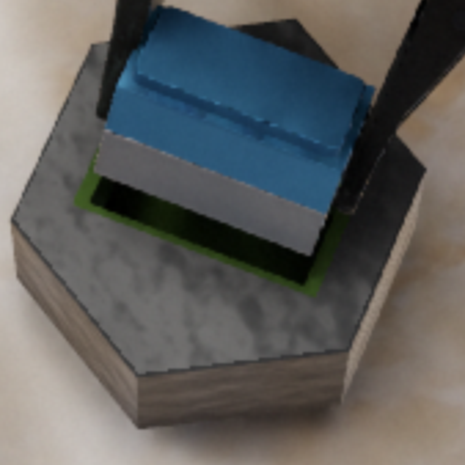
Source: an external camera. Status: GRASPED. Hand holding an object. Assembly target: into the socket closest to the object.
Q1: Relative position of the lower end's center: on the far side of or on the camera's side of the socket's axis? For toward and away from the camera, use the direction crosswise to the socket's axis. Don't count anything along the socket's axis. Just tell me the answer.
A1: Far side

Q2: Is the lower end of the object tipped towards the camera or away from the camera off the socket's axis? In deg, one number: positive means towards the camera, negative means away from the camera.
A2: 16

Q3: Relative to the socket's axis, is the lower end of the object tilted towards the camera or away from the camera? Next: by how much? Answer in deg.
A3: 16° towards

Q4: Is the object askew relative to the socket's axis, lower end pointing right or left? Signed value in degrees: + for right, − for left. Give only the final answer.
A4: -10

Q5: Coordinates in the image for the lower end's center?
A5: (219, 173)

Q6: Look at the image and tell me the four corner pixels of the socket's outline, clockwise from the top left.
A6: (133, 104), (347, 184), (304, 285), (88, 203)

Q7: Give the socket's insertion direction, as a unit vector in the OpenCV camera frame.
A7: [0.06, 0.34, 0.94]

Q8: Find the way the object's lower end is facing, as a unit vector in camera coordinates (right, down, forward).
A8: [-0.13, 0.57, 0.81]

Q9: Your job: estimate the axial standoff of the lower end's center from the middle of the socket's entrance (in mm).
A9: 11.6

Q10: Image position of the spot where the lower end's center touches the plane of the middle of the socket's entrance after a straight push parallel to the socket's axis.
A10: (218, 188)
